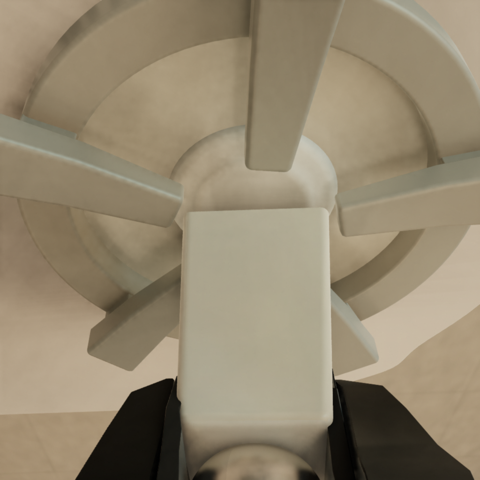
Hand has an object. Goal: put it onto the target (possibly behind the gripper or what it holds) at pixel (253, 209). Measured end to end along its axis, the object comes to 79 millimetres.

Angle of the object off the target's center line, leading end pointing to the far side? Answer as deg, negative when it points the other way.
+7.3
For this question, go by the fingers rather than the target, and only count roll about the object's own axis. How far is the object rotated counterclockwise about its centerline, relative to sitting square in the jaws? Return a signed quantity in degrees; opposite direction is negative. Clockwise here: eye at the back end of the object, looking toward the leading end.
+0.8
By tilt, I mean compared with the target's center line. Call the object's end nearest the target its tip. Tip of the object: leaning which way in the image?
Right
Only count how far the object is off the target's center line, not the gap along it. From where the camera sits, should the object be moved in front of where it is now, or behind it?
in front
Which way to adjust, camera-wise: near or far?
Near.
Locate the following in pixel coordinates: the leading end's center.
(258, 264)
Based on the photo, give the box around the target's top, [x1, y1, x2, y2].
[191, 159, 314, 251]
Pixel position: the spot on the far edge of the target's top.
(257, 252)
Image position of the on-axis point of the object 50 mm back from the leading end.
(257, 426)
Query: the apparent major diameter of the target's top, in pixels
122 px
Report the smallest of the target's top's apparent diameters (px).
92 px
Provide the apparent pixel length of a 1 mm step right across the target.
3.5
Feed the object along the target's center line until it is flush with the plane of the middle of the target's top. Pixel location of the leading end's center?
(254, 220)
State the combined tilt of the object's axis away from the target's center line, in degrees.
8.0°
